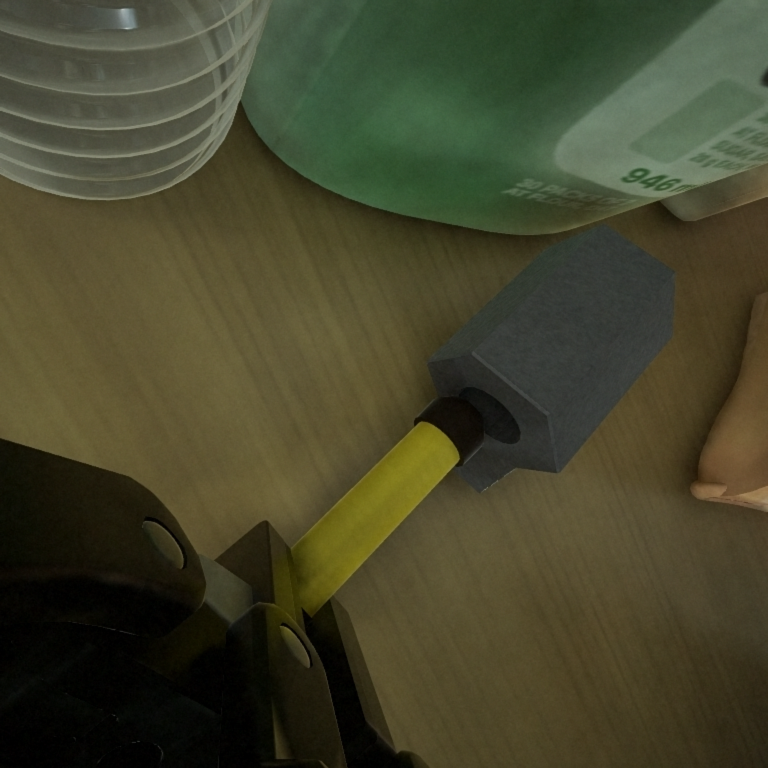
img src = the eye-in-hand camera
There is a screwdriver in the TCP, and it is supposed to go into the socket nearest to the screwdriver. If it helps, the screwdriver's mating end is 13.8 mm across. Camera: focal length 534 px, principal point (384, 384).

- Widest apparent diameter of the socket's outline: 77 px
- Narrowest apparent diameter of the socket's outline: 33 px
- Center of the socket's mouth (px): (488, 415)
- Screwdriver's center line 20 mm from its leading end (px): (402, 478)
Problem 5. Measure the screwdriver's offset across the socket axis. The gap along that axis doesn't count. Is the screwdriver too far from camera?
Yes
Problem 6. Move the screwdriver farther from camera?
No
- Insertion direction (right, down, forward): [0.69, -0.64, 0.35]
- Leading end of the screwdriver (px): (466, 413)
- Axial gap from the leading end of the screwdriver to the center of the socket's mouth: 0.13 cm
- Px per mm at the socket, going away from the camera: 2.1
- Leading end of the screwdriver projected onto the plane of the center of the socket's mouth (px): (470, 409)
